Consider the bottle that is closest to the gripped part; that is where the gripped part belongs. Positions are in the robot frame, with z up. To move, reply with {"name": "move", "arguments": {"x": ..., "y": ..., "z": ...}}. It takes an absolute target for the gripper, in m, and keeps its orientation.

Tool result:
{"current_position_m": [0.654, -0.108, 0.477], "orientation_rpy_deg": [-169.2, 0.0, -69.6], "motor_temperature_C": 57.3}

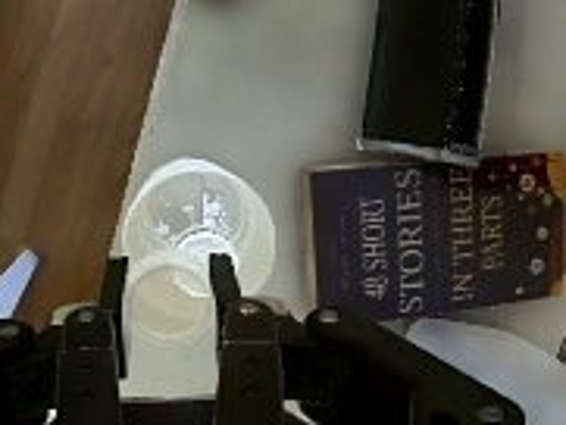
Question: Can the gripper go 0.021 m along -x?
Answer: {"name": "move", "arguments": {"x": 0.633, "y": -0.108, "z": 0.477}}

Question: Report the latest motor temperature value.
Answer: 57.3 C
